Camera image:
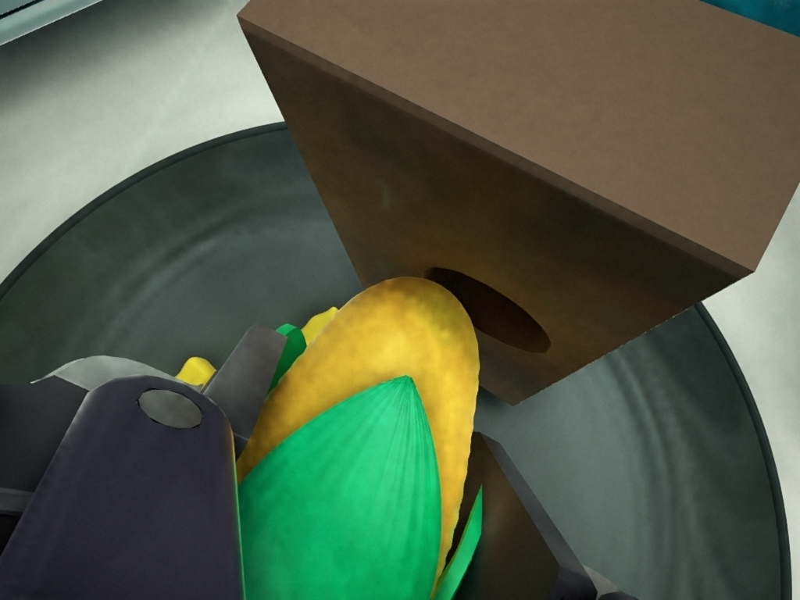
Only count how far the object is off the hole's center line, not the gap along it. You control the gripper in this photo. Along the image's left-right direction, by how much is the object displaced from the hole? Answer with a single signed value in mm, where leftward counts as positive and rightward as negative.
+11.1 mm
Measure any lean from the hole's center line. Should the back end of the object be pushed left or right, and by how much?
Left, 12°
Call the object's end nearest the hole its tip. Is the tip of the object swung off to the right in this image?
No.
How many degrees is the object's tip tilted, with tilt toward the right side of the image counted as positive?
-12°
